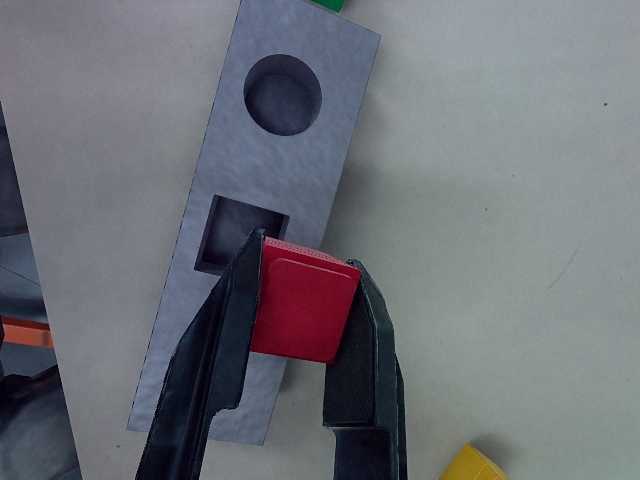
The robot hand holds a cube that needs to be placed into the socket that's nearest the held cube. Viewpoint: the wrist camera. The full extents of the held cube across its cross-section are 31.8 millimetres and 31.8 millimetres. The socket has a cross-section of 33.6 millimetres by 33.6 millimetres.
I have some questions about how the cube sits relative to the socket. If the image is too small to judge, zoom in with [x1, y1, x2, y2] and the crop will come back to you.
[150, 140, 390, 380]
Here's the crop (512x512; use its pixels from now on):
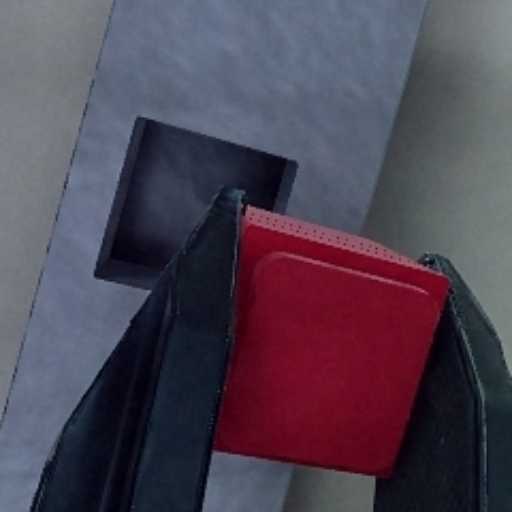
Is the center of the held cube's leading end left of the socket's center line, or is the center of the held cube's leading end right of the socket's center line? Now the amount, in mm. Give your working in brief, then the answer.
Leading end at x=274, y=297, socket at x=198, y=218
Gap along the axis ≈ 11.9 mm
Pushed straight in, it lands at x=269, y=285
Its miss has a component of 69.9 px right
Scale that way ≈ 4.91 px/mm
Offset = 69.9 / 4.91 = 14.2 mm
Final answer: right, 14.2 mm
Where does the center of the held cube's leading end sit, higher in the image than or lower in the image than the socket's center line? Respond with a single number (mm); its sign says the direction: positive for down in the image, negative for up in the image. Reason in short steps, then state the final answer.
Leading end at x=274, y=297, socket at x=198, y=218
Gap along the axis ≈ 11.9 mm
Pushed straight in, it lands at x=269, y=285
Its miss has a component of 69.1 px down in the image
Scale that way ≈ 4.77 px/mm
Offset = 69.1 / 4.77 = 14.5 mm
Final answer: 14.5
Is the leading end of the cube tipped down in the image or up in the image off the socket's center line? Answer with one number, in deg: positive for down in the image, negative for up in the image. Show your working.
Leading end at x=274, y=297
30 mm back along its center line: x=310, y=342
If it were straight, that would be at x=291, y=342
The difference has a component of 2.0 px down in the image
At about 6.36 px/mm, that's 2.0 / 6.36 = 0.3 mm
Its tail end leans asin(0.3 / 30) = 1° that way, so its leading end points up in the image
Final answer: -1
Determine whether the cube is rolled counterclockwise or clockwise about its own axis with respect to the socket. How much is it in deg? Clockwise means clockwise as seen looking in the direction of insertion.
clockwise, 1 degree
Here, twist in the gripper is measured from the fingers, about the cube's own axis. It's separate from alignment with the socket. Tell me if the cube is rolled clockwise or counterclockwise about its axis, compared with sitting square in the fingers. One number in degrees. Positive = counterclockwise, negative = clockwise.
2
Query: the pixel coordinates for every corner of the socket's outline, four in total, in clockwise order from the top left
x=136, y=114, x=299, y=162, x=255, y=315, x=92, y=277
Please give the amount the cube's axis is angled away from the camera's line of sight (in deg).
17 degrees
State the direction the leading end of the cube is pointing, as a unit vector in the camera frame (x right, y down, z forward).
[-0.30, -0.12, 0.95]
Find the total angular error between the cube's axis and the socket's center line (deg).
6 degrees
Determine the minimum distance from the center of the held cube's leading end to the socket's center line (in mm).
20.3 mm
